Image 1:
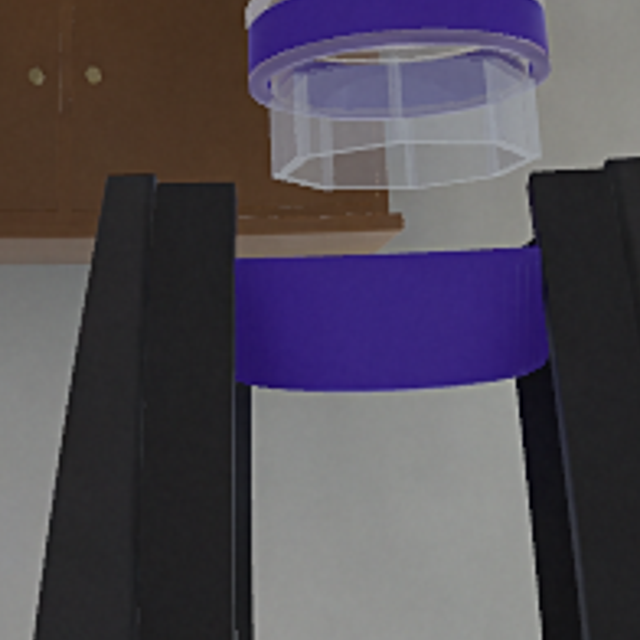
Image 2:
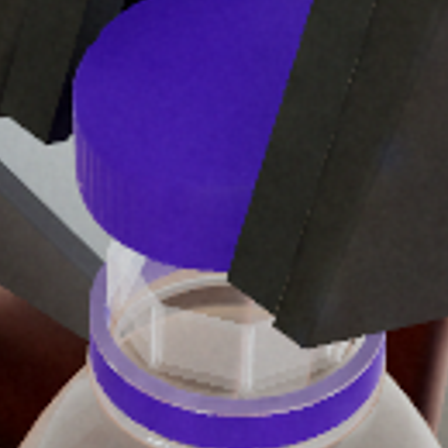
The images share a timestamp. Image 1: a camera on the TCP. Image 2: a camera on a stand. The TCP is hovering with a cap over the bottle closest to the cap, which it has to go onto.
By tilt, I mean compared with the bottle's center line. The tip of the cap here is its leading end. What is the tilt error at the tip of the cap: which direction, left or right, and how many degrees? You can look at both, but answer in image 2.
Right, 5°
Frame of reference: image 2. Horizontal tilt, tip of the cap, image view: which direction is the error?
Right
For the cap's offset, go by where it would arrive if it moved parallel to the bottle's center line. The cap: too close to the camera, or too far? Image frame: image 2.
Too far
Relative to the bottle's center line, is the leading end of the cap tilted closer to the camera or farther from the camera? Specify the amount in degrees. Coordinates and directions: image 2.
3 degrees farther
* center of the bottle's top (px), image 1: (406, 167)
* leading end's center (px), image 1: (382, 253)
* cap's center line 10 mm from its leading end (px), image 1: (386, 354)
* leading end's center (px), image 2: (234, 160)
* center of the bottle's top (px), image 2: (239, 245)
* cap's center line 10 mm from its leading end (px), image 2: (227, 90)
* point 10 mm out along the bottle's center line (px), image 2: (242, 172)
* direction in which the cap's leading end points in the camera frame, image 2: [0.13, 0.68, 0.72]
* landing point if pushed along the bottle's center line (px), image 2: (232, 224)
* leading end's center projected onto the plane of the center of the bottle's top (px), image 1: (377, 166)
